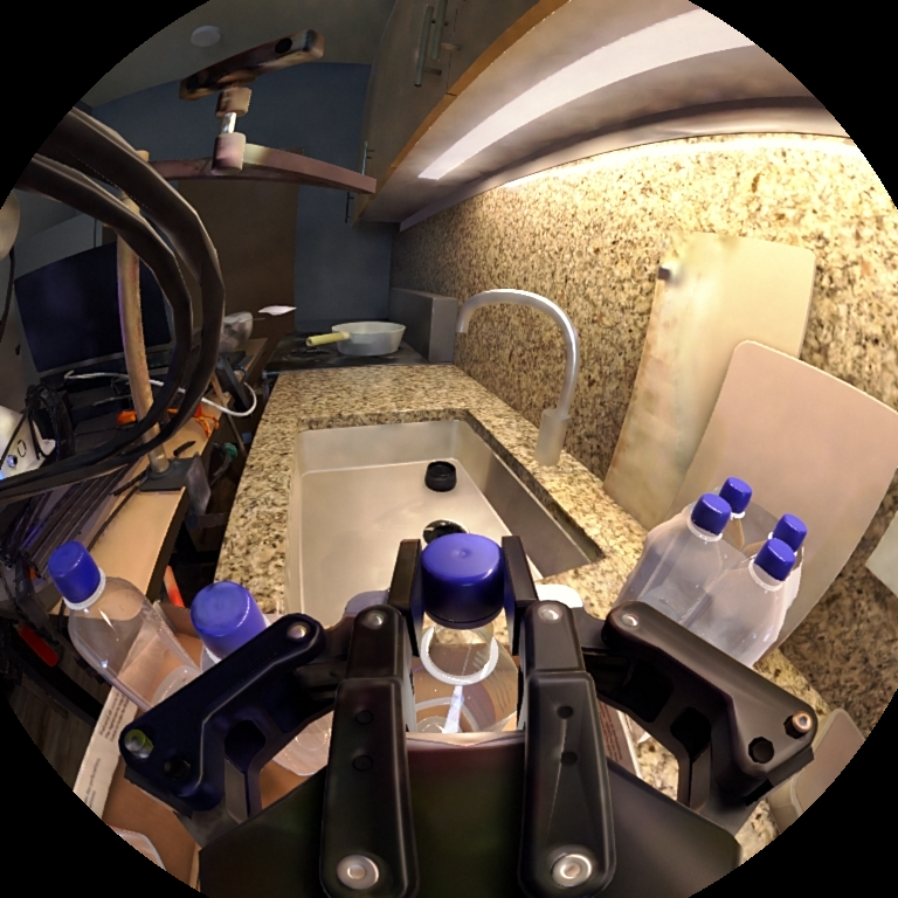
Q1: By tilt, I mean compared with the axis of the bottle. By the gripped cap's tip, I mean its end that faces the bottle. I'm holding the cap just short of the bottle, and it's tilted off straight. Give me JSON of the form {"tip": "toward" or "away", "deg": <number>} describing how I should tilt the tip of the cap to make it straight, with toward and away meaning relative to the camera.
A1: {"tip": "away", "deg": 8}
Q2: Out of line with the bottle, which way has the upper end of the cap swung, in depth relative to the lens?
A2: Away from the lens
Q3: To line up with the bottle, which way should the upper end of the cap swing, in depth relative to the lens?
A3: Toward the lens
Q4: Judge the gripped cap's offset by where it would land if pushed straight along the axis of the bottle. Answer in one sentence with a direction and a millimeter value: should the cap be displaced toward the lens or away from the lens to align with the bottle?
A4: It should be displaced 1.5 mm toward the lens.
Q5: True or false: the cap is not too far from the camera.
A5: False
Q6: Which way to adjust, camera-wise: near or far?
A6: Near.
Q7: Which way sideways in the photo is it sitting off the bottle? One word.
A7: left
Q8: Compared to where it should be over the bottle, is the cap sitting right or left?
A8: left
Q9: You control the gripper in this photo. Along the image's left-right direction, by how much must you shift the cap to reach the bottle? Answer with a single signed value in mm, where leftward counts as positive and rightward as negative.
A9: -2.3 mm
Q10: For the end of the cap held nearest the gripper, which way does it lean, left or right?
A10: left
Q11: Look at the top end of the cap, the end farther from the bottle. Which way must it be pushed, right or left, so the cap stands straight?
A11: Right
